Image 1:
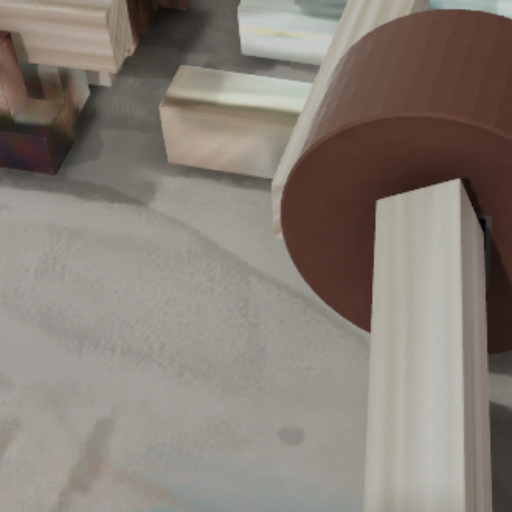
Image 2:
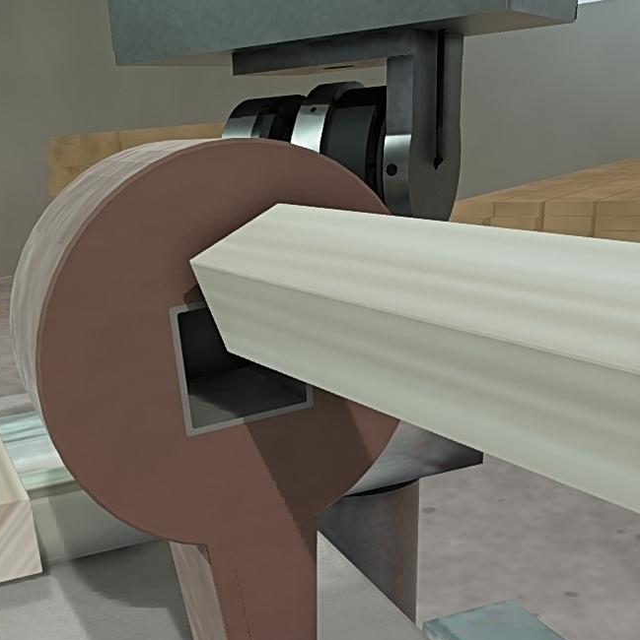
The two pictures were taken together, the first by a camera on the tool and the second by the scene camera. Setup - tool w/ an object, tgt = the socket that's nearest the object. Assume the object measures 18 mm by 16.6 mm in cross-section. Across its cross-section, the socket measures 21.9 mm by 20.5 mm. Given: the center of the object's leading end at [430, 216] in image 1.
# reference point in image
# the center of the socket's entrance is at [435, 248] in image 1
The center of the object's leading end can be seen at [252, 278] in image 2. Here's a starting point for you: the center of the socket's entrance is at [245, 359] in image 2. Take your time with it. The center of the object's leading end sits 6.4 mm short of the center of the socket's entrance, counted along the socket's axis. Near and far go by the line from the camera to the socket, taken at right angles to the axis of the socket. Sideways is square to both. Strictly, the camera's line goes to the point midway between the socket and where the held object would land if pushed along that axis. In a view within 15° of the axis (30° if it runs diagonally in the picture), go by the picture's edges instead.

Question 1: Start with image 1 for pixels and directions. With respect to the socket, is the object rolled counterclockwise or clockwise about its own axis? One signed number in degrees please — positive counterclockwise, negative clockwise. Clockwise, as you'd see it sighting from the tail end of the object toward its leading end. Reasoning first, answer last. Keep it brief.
Across its leading end, its midline runs from [390, 227] to [472, 206]
Matched to the socket, that would run from [387, 217] to [474, 216]
So it's rolled about 18° counterclockwise
Final answer: 18
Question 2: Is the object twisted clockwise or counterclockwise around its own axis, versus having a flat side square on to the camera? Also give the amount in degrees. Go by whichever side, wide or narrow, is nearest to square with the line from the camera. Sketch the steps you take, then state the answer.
Across its leading end, its midline runs from [390, 227] to [472, 206]
Square to the camera, that would run from [387, 217] to [474, 216]
So it's rolled about 19° counterclockwise
Final answer: counterclockwise, 19°
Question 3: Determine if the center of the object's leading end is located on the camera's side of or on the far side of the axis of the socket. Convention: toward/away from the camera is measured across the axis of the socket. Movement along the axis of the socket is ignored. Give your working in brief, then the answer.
Image 1: leading end at [430, 216], socket at [435, 248]
Image 2: leading end at [252, 278], socket at [245, 359]
Let g be the gap along the axis, d the offset away from image 1's camera, and s the offset to the right in image 1
s ≈ -2.8 mm
In image 1 it looks -5.9 mm out along the axis: 0.7 g + 0.71 d + 0.01 s = -5.9
In image 2 it looks -11.5 mm across the axis (down is positive): 0.88 d - 0.48 s = -11.5
Solving: g = 6.4 mm, d = -14.6 mm
Final answer: camera's side
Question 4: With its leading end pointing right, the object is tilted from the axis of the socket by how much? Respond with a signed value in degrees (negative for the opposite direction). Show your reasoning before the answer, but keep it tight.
Leading end at [430, 216]
50 mm back along its center line: [429, 411]
If it were straight, that would be at [375, 400]
The difference has a component of 55.3 px right
At about 5.48 px/mm, that's 55.3 / 5.48 = 10.1 mm
Its tail end leans asin(10.1 / 50) = 12° that way, so its leading end points left
Final answer: -12
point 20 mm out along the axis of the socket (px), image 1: [416, 313]
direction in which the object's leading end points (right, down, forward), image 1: [0.04, -0.82, 0.57]
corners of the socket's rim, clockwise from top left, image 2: [176, 313], [298, 288], [307, 401], [192, 429]
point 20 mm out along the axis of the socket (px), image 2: [294, 389]
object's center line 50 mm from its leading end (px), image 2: [509, 342]
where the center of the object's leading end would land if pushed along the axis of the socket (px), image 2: [237, 273]
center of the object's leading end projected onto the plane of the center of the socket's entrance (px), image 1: [437, 196]
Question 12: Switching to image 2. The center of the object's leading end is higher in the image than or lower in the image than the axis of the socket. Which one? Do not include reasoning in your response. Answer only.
higher
